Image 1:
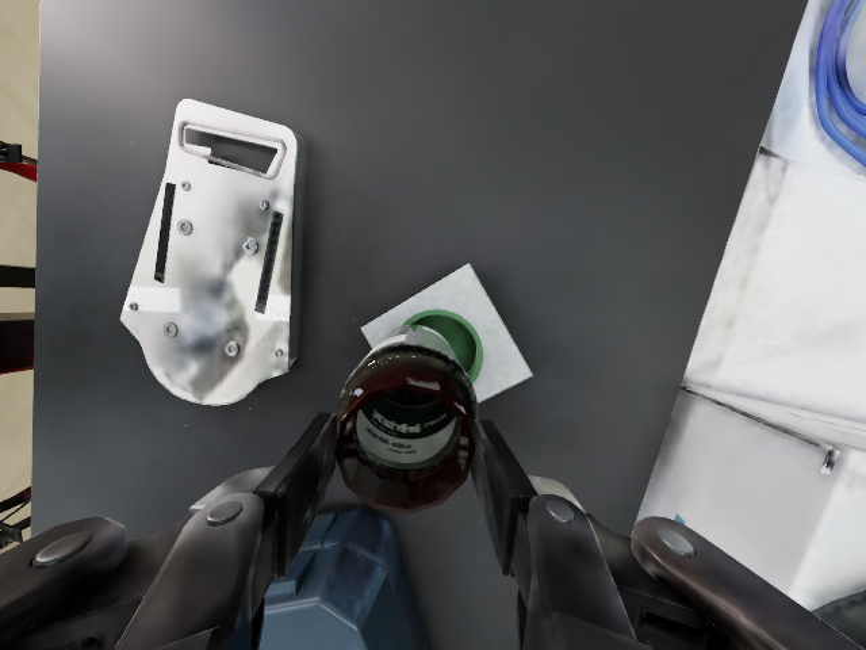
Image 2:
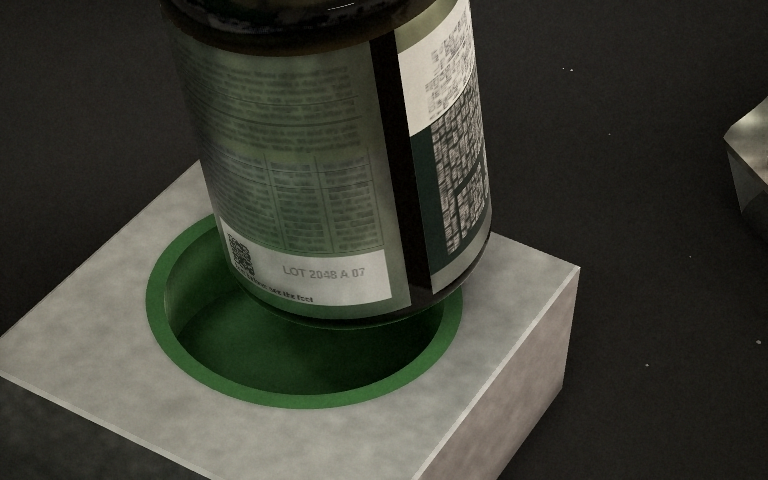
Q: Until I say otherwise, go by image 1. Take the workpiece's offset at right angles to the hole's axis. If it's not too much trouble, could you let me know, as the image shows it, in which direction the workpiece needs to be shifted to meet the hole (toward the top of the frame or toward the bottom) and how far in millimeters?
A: Toward the top of the frame, 6.0 mm

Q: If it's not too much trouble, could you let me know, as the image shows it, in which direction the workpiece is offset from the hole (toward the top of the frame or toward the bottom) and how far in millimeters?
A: Toward the bottom of the frame, 6.0 mm

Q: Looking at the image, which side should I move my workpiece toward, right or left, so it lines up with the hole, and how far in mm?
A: Right, 17.7 mm

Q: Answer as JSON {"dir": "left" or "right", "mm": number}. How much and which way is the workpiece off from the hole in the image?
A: {"dir": "left", "mm": 17.7}

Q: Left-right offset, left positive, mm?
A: 17.7 mm

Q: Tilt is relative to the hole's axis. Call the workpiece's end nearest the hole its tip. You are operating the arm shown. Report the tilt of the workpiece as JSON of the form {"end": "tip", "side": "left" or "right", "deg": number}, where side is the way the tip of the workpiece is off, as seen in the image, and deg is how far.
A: {"end": "tip", "side": "left", "deg": 10}

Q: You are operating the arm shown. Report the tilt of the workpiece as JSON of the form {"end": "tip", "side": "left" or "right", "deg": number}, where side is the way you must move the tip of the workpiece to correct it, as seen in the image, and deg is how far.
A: {"end": "tip", "side": "right", "deg": 10}

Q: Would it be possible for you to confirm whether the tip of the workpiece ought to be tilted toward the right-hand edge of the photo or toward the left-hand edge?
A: It ought to be tilted toward the right-hand edge.
